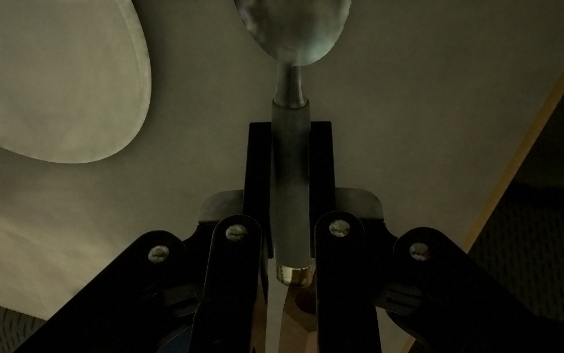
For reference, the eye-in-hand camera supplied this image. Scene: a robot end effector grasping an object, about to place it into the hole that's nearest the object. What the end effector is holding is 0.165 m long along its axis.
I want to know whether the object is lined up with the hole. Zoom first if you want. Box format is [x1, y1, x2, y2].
[200, 150, 400, 350]
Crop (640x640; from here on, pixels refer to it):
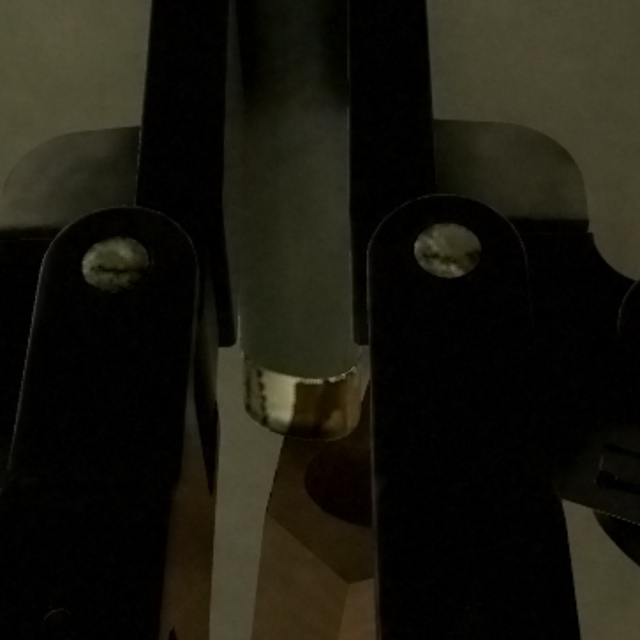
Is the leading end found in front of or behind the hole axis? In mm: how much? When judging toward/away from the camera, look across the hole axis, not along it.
9 mm behind
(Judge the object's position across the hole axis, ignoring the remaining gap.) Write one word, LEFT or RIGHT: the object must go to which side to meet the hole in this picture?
RIGHT
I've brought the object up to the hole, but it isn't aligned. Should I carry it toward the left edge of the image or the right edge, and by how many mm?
The right edge, 10 mm
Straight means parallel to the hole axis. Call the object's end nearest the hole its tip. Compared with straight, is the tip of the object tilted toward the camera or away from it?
The tip is tilted 3° away from the camera.
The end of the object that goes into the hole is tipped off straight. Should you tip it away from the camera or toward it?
toward
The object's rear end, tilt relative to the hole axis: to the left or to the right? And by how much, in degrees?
4° left
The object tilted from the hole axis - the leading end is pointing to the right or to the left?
right
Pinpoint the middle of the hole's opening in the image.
(368,487)
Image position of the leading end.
(301,411)
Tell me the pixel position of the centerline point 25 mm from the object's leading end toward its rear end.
(299,307)
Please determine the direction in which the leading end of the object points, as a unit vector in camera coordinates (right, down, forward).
[0.03, 0.67, 0.74]
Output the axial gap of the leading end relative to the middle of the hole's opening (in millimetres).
1
